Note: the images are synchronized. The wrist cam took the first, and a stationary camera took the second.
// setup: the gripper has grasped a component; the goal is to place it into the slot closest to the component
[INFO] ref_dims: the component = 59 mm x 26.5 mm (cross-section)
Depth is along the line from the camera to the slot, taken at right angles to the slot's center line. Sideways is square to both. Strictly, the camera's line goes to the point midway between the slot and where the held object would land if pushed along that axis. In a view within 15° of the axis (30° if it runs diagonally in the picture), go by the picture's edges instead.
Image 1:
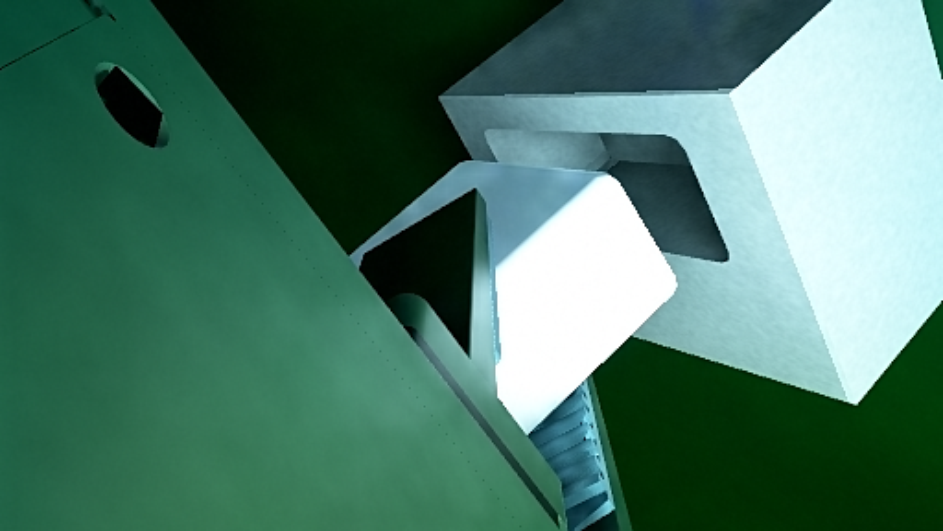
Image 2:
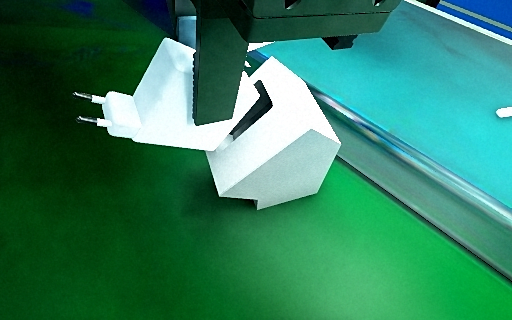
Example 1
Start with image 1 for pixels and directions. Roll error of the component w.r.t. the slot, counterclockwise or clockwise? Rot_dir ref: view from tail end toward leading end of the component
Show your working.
Across its leading end, its midline runs from [531, 161] to [594, 260]
Matched to the slot, that would run from [533, 161] to [591, 259]
So it's rolled about 5° counterclockwise
So: Counterclockwise
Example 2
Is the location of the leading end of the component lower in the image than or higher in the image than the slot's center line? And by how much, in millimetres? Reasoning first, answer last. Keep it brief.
Leading end at [563, 212], slot at [593, 189]
Gap along the axis ≈ 8.6 mm
Pushed straight in, it lands at [592, 186]
Its miss has a component of 3.4 px up in the image
Scale that way ≈ 4.96 px/mm
Offset = 3.4 / 4.96 = 0.7 mm
So: Higher, 0.7 mm
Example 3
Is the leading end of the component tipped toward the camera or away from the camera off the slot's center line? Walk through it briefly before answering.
Leading end at [563, 212]
10 mm back along its center line: [527, 244]
If it were straight, that would be at [529, 242]
The difference has a component of 2.3 px away from the camera
At about 2.11 px/mm, that's 2.3 / 2.11 = 1.1 mm
Its tail end leans asin(1.1 / 10) = 6° that way, so its leading end points toward the camera
So: Toward
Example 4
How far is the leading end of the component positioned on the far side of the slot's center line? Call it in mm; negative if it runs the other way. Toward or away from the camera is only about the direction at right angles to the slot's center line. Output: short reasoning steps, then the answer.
Image 1: leading end at [563, 212], slot at [593, 189]
Image 2: leading end at [229, 113], slot at [238, 117]
Let g be the gap along the axis, d the offset away from image 1's camera, and s the offset downward in image 1
s ≈ -0.7 mm
In image 1 it looks 7.3 mm out along the axis: 0.87 g + 0.49 d = 7.3
In image 2 it looks -0.5 mm across the axis (down is positive): 0.99 d + 0.1 s = -0.5
Solving: g = 8.6 mm, d = -0.4 mm
So: -0.4
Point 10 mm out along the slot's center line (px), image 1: [560, 219]
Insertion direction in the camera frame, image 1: [0.71, -0.62, 0.35]
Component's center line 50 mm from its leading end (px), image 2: [167, 97]
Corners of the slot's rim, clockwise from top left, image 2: [208, 127], [260, 77], [274, 106], [217, 154]
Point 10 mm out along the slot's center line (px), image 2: [228, 113]
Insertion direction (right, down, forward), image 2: [0.62, 0.16, 0.76]
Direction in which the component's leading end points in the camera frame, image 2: [0.67, 0.07, 0.74]
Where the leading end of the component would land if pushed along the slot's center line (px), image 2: [237, 116]
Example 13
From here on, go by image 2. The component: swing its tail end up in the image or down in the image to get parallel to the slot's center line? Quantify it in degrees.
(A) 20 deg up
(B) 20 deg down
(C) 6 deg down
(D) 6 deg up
D
